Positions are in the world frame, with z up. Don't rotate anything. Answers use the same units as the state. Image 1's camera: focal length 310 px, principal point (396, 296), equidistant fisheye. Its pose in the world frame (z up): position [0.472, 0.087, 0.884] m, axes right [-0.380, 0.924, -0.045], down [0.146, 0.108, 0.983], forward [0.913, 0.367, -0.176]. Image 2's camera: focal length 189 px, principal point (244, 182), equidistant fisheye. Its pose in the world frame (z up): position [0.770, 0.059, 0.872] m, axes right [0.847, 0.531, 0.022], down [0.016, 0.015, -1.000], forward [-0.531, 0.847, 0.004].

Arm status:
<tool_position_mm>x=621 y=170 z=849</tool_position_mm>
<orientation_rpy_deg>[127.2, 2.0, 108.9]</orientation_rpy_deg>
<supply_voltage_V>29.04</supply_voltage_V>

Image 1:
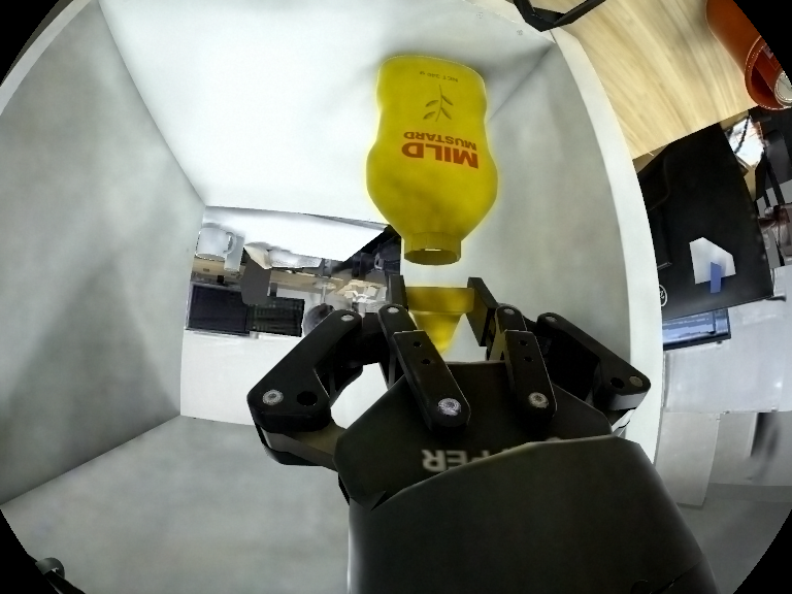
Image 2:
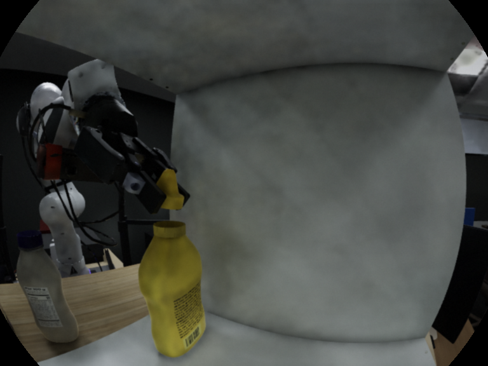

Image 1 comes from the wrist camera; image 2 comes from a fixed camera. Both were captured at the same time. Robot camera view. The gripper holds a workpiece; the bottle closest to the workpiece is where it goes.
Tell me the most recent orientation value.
[127.2, 2.0, 108.9]
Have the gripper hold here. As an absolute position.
x=621 y=170 z=849
